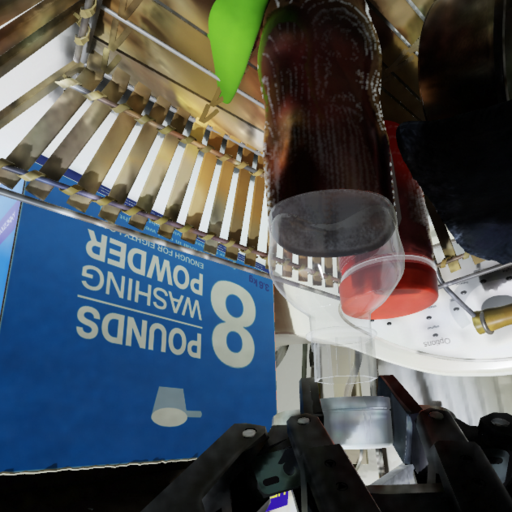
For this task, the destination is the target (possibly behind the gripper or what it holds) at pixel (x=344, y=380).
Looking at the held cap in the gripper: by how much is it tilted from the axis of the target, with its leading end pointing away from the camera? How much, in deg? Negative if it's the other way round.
-1
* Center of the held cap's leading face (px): x=352, y=398
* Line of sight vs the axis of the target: 82°
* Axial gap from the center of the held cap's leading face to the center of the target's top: 7.6 mm
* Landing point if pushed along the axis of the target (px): x=350, y=381
